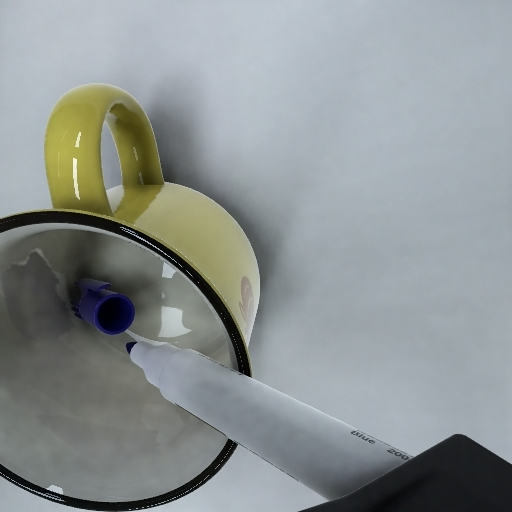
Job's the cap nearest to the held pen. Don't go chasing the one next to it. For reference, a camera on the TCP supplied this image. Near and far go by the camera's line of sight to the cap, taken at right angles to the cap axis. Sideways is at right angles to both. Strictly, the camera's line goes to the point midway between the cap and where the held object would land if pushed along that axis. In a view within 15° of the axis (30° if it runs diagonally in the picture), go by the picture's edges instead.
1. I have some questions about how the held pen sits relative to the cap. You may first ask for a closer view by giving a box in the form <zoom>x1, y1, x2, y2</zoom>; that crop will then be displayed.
<zoom>40, 270, 190, 420</zoom>
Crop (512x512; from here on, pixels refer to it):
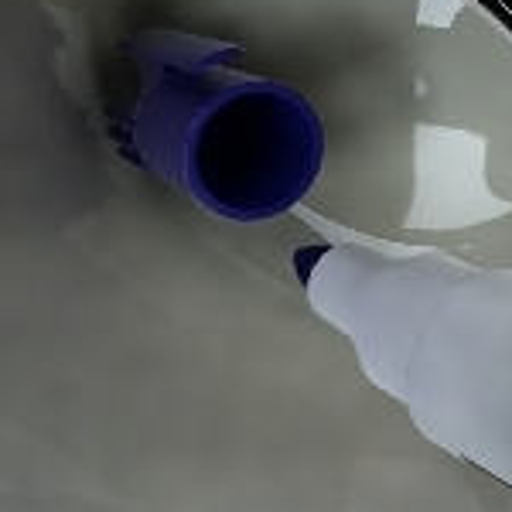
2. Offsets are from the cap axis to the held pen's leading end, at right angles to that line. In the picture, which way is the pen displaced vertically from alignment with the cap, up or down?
Down
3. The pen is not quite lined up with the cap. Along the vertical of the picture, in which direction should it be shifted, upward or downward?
Upward
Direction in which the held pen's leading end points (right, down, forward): [-0.73, -0.16, 0.66]
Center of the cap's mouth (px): [256, 151]
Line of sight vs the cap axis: 20°
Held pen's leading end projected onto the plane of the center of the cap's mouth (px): [219, 208]
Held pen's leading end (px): [299, 256]
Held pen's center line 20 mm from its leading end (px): [421, 324]
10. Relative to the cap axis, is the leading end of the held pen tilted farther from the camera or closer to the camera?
Closer
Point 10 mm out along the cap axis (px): [286, 164]
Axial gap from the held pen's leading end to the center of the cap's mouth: 25.6 mm
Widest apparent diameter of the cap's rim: 123 px
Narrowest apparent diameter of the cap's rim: 112 px
